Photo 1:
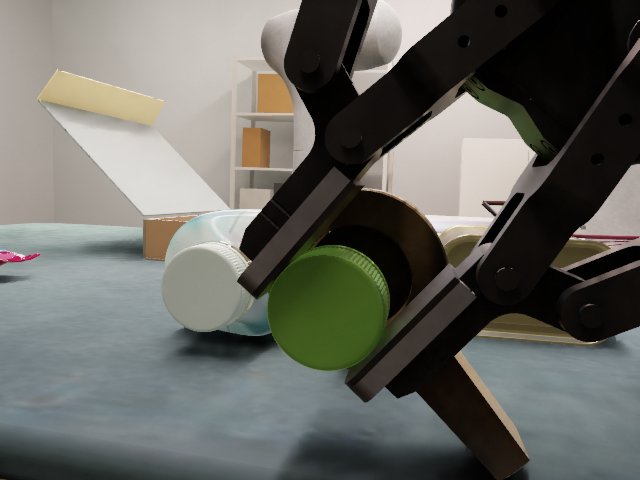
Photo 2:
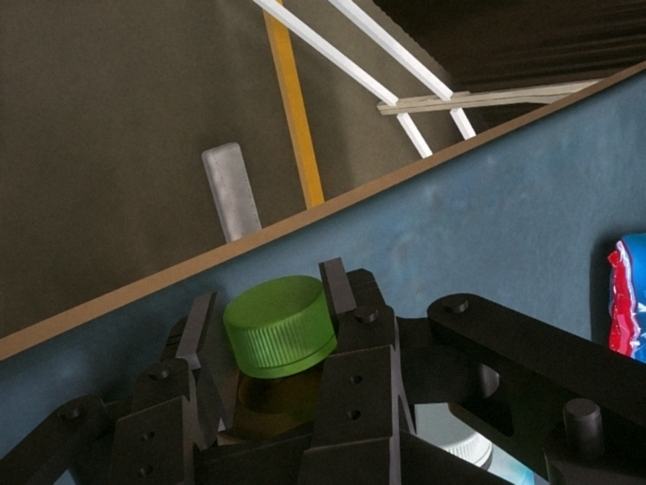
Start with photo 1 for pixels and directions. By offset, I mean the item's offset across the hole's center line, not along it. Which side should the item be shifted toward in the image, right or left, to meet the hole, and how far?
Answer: Right, 5 mm
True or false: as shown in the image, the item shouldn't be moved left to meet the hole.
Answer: True
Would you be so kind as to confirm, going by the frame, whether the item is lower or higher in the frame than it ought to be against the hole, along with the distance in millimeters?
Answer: Lower, 5 mm
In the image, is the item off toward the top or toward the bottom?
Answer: Bottom
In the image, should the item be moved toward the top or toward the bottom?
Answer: Top
